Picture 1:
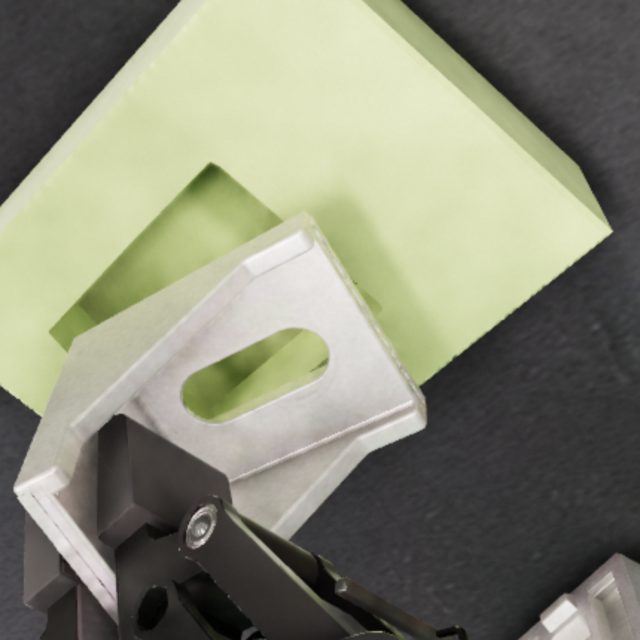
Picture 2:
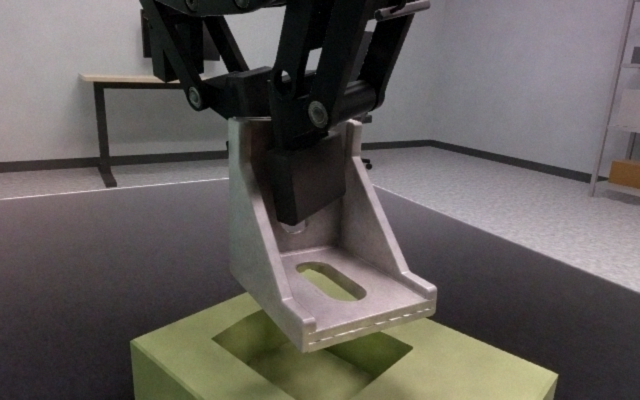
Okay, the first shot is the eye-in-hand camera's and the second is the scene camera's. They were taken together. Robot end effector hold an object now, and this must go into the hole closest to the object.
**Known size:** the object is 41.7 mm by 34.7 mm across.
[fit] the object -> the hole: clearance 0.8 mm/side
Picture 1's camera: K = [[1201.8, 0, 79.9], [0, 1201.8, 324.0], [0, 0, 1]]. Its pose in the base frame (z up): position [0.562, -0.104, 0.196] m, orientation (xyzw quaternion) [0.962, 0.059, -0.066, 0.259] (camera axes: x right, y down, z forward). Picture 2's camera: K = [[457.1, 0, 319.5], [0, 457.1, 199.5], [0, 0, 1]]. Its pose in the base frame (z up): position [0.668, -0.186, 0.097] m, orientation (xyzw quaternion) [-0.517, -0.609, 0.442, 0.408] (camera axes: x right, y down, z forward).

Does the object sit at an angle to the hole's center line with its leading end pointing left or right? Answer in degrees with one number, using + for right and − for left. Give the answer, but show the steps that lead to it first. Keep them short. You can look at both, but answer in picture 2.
Leading end at (322, 299)
30 mm back along its center line: (331, 178)
If it were straight, that would be at (328, 178)
The difference has a component of 3.2 px right
At about 4.46 px/mm, that's 3.2 / 4.46 = 0.7 mm
Its back end leans asin(0.7 / 30) = 1° that way, so its leading end points left
So: -1

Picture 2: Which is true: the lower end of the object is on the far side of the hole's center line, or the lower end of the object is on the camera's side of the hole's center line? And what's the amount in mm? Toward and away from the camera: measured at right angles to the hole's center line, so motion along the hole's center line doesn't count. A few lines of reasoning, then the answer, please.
Picture 2: leading end at (322, 299), hole at (308, 341)
Picture 1: leading end at (243, 361), hole at (205, 323)
Let g be the gap along the axis, d the offset away from picture 2's camera, and s the offset to the right in picture 2
s ≈ 3.1 mm
In picture 2 it looks 9.9 mm out along the axis: 0.84 g + 0.55 d - 0.01 s = 9.9
In picture 1 it looks 6.3 mm across the axis (right is positive): -0.99 d - 0.11 s = 6.3
Solving: g = 16.2 mm, d = -6.7 mm
So: Camera's side, 6.7 mm

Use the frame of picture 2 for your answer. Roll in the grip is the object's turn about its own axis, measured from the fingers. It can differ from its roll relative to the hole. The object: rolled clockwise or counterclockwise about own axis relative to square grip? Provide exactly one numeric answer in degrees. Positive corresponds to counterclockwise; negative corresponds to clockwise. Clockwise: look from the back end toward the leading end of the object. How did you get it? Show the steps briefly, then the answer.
Across its leading end, its midline runs from (308, 302) to (336, 296)
Square in the fingers, that would run from (311, 304) to (333, 294)
So it's rolled about 16° clockwise
So: -16

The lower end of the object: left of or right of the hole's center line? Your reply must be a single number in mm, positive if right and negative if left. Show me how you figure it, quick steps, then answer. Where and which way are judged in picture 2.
Leading end at (322, 299), hole at (308, 341)
Gap along the axis ≈ 16.3 mm
Pushed straight in, it lands at (320, 357)
Its miss has a component of 11.9 px right
Scale that way ≈ 3.86 px/mm
Offset = 11.9 / 3.86 = 3.1 mm
So: +3.1

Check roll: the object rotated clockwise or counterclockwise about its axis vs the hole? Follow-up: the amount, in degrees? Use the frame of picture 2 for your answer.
Clockwise, 16°

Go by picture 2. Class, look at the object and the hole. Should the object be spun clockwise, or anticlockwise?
anticlockwise

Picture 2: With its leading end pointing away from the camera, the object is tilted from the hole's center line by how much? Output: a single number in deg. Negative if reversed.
-1
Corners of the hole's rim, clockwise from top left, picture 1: (211, 159), (385, 307), (199, 466), (37, 339)
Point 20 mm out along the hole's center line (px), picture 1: (196, 390)
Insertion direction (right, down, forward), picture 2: [-0.04, 0.96, 0.28]
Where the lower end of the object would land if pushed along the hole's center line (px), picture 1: (247, 308)
